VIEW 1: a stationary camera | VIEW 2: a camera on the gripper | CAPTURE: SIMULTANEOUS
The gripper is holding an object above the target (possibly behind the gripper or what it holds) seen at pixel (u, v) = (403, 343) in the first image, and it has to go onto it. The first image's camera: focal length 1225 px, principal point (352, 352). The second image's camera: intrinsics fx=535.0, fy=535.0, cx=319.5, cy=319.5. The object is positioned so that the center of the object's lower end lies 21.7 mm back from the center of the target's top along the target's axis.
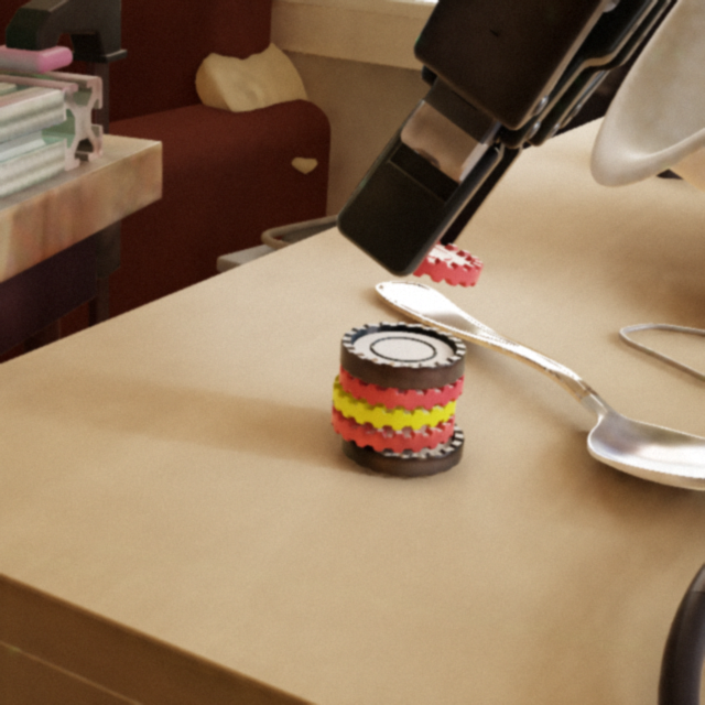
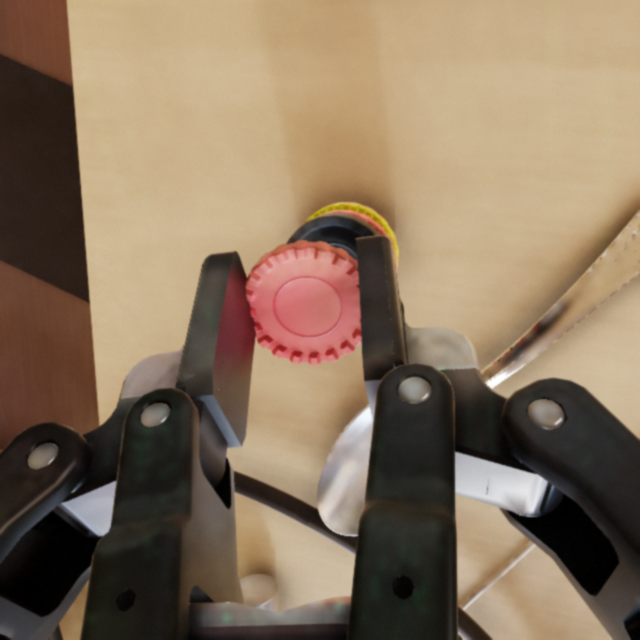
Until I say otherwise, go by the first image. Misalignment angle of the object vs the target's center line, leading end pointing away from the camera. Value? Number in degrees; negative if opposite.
-6.3
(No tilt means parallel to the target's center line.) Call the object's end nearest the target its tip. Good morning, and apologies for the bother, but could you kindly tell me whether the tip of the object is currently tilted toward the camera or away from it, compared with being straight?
Toward
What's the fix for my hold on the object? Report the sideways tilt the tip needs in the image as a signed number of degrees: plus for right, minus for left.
14.2°
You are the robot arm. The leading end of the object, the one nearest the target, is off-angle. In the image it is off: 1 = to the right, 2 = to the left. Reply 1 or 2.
2
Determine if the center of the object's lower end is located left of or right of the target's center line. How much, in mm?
right, 1.1 mm
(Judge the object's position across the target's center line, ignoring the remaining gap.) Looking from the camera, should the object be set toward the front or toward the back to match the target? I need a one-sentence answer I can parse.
It should be set toward the back.
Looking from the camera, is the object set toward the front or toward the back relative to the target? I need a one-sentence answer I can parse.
It is set toward the front.
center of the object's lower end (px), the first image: (415, 263)
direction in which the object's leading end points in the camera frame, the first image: [-0.31, 0.91, 0.26]
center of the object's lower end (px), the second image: (309, 300)
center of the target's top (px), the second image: (333, 272)
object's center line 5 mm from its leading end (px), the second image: (307, 310)
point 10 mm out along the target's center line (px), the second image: (324, 282)
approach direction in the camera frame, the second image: [0.24, -0.32, 0.91]
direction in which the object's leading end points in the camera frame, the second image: [0.06, -0.51, 0.86]
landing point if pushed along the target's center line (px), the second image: (329, 278)
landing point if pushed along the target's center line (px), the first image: (407, 345)
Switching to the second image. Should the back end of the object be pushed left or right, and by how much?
Left, 10.7°
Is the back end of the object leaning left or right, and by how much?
Right, 10.7°
